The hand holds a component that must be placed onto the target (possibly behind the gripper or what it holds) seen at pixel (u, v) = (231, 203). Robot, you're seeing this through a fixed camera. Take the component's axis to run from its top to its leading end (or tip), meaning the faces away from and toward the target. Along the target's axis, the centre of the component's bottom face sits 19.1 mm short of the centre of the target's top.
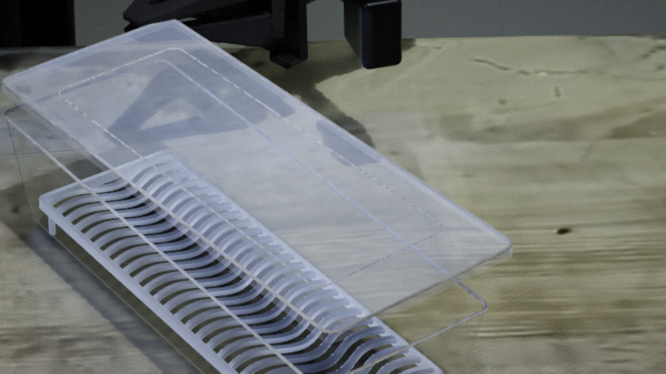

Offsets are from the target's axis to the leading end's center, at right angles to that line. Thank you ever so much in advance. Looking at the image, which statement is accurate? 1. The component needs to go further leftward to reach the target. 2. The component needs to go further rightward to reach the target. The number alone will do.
1
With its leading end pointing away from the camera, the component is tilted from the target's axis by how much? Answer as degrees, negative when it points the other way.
-1
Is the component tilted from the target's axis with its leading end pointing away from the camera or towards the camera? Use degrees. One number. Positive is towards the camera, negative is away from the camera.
+1
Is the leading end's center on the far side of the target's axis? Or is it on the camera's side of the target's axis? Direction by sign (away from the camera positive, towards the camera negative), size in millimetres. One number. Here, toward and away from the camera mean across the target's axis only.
+5
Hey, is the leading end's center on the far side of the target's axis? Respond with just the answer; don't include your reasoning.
yes
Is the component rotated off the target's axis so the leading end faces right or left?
right
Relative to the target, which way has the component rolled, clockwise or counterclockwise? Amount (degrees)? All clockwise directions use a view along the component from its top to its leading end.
0°
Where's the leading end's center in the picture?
(241, 166)
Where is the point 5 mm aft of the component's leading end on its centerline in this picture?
(240, 158)
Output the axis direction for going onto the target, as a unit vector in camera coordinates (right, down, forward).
[-0.04, 0.83, 0.56]
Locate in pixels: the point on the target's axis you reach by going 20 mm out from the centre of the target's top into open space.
(232, 170)
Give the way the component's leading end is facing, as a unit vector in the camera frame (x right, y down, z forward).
[0.01, 0.84, 0.55]
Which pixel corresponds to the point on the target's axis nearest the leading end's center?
(232, 171)
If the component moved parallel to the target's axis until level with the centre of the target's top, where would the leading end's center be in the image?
(240, 198)
